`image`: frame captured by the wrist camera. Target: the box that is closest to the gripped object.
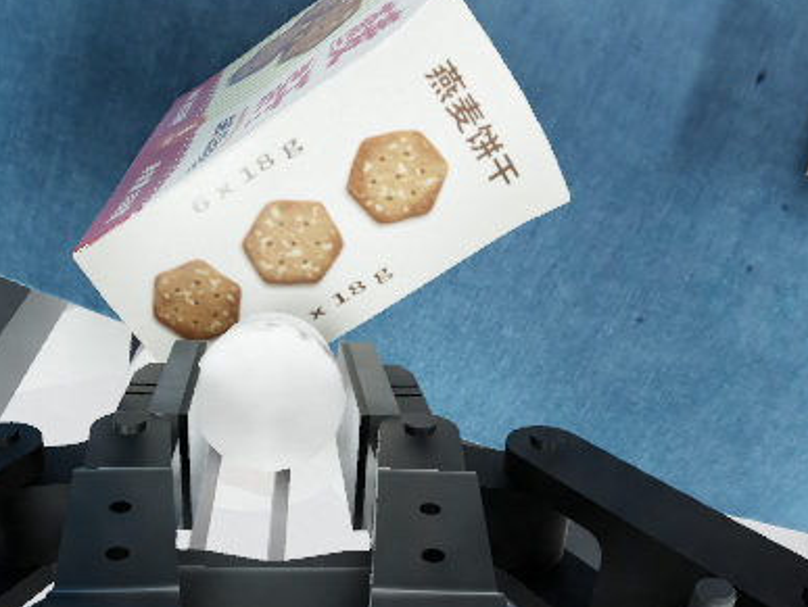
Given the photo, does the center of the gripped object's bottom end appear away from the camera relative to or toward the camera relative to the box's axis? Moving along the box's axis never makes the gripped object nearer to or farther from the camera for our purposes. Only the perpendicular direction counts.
Away
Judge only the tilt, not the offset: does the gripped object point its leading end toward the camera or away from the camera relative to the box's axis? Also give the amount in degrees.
Away, 19°
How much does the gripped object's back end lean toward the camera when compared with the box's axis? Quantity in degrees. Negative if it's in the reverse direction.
19
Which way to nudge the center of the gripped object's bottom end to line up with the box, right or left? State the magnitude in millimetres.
Left, 4.4 mm
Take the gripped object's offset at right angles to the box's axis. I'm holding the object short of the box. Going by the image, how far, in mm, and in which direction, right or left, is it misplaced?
4.4 mm, right
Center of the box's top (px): [264, 263]
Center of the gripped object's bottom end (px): [272, 372]
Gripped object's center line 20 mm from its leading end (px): [268, 398]
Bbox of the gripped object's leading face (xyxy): [211, 311, 334, 430]
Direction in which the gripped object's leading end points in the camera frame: [0.06, -0.05, 1.00]
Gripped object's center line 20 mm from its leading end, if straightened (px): [266, 431]
